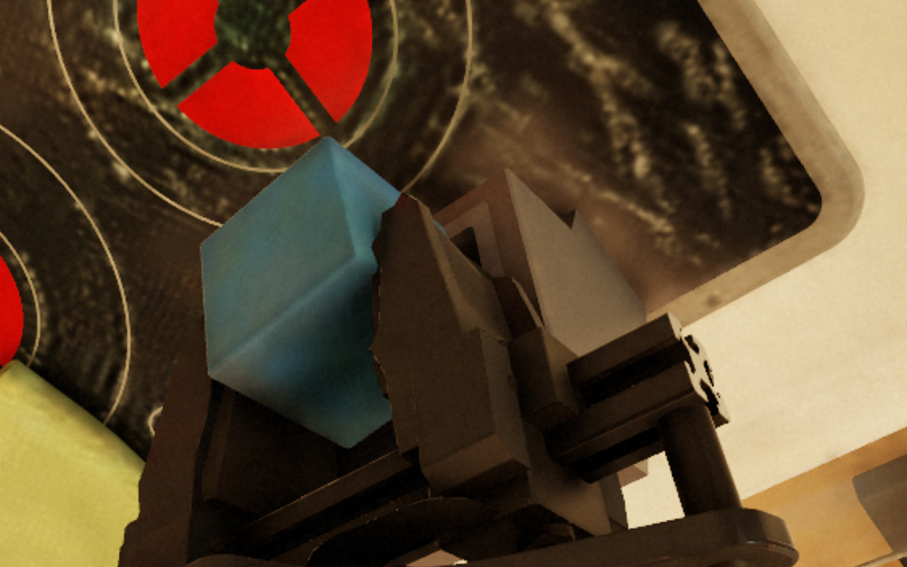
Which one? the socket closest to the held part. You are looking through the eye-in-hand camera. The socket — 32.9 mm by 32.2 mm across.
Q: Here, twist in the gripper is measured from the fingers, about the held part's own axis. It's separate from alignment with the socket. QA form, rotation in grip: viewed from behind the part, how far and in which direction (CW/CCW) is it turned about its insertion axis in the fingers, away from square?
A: 9.1° CCW
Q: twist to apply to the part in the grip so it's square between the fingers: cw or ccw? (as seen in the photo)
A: cw
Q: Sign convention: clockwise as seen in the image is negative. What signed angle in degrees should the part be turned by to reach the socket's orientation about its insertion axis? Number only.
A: -8.0
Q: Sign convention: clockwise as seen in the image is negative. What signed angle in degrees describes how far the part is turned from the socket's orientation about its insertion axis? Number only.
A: 8.0
